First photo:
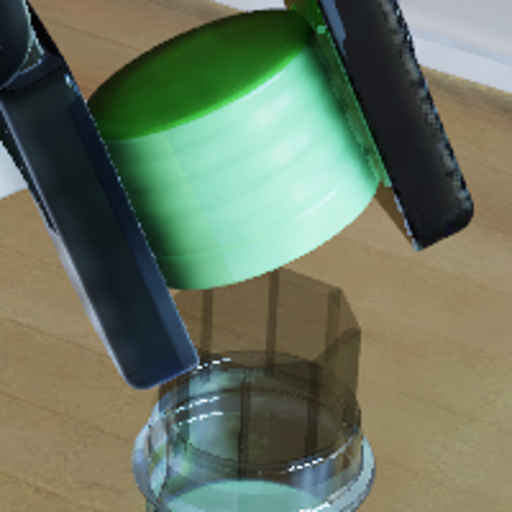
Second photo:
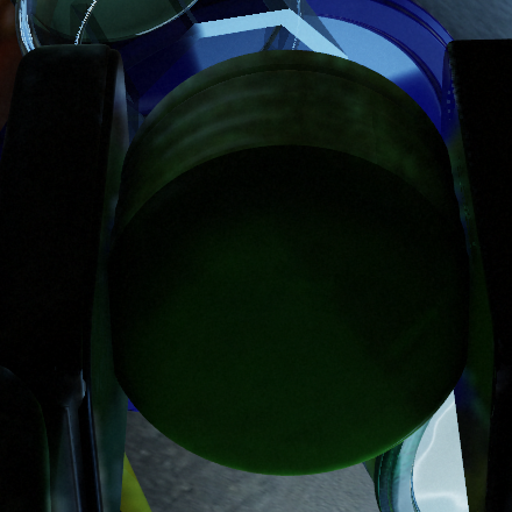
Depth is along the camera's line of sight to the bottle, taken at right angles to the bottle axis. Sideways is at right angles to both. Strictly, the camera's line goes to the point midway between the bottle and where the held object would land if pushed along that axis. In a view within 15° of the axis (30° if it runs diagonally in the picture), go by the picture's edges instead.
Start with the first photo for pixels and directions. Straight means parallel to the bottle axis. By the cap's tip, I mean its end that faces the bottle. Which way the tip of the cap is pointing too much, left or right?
It points too much to the right.

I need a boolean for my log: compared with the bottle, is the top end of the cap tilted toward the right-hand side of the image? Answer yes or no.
no

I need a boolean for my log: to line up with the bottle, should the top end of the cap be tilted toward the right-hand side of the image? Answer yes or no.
yes

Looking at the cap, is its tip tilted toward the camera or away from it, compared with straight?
toward

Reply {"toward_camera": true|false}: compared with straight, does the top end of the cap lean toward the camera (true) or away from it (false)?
{"toward_camera": false}

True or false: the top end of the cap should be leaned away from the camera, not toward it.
False
